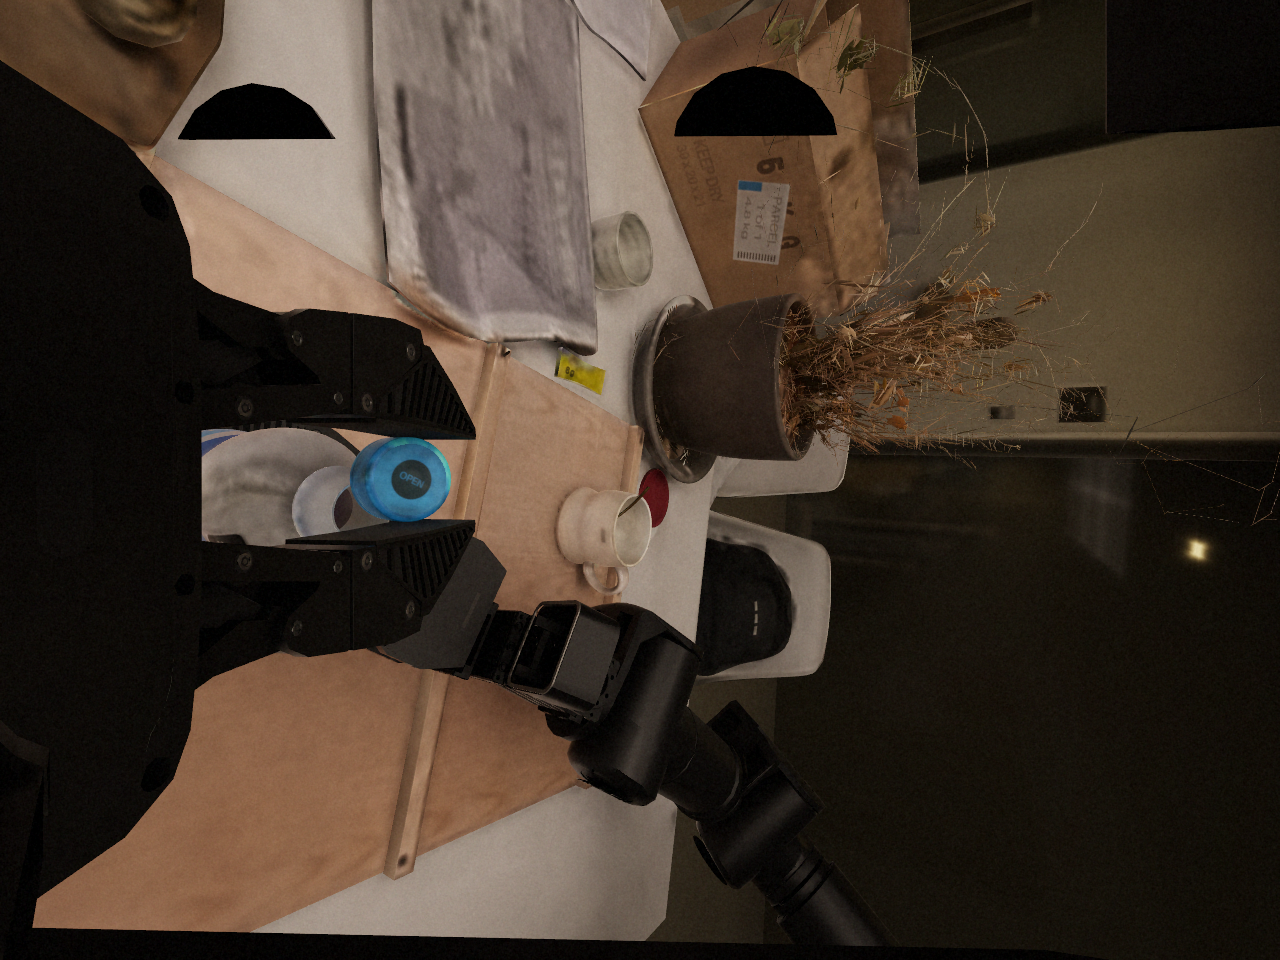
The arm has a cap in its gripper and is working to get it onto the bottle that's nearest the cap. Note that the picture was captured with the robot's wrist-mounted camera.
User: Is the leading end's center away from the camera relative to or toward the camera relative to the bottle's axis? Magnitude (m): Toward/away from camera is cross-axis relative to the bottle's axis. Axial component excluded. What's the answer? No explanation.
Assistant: away, 0.0035 m
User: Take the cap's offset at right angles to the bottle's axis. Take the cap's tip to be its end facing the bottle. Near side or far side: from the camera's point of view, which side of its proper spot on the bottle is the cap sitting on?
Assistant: Far side
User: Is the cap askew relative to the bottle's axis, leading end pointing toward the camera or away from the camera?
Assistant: away
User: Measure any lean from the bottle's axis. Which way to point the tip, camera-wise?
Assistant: Toward the camera.
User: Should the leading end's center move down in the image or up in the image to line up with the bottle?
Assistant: down
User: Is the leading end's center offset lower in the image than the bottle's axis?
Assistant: no
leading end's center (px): (394, 478)
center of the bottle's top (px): (362, 511)
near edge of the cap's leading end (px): (349, 473)
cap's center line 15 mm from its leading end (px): (409, 479)
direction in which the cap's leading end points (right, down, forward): [-0.69, -0.02, 0.72]
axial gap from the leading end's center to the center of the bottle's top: 0.0116 m
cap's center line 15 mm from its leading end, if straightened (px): (420, 480)
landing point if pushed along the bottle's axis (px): (375, 477)
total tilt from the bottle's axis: 16°
